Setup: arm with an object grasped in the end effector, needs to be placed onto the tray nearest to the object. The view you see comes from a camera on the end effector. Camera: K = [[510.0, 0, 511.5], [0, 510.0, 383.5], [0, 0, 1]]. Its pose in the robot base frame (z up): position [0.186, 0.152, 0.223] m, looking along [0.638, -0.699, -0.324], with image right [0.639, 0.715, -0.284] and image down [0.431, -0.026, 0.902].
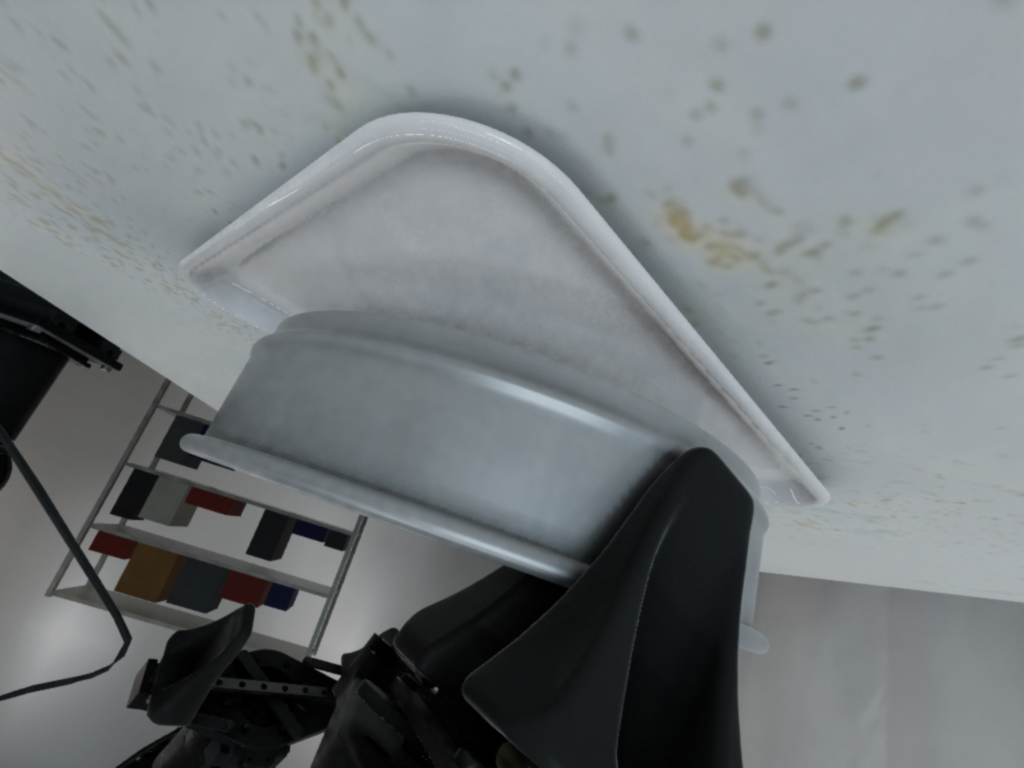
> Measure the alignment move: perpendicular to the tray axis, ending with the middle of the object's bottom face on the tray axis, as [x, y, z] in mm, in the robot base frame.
[10.5, -5.8, 0.0]
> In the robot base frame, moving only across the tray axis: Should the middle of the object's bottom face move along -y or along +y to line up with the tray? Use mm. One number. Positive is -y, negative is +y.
5.8
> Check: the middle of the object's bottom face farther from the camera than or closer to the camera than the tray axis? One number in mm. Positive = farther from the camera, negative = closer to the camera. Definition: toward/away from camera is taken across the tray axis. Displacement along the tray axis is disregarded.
-11.5
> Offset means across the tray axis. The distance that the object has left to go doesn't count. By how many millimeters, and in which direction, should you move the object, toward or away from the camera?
11.5 mm away from the camera
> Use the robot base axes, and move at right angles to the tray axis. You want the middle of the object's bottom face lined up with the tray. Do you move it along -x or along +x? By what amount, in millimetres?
10.5 mm +x
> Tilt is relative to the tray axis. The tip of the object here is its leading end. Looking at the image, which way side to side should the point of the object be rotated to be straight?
Left
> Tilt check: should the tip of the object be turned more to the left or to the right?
left
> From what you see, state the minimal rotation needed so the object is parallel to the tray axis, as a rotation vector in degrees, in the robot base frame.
[-2, 1, 0]
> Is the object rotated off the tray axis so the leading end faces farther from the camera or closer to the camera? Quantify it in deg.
0 deg
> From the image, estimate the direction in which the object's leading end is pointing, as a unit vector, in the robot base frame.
[0.02, 0.03, -1.00]
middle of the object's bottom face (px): (507, 434)
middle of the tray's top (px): (524, 405)
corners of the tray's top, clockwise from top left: (159, 278), (459, 57), (844, 516), (538, 475)
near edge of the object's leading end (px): (530, 347)
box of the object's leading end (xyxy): [277, 307, 760, 512]
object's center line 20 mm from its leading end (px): (491, 480)
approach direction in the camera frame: [0.28, -0.90, 0.32]
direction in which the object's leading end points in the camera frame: [0.31, -0.90, 0.32]
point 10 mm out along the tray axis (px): (518, 425)
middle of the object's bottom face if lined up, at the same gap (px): (513, 442)
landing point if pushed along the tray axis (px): (519, 395)
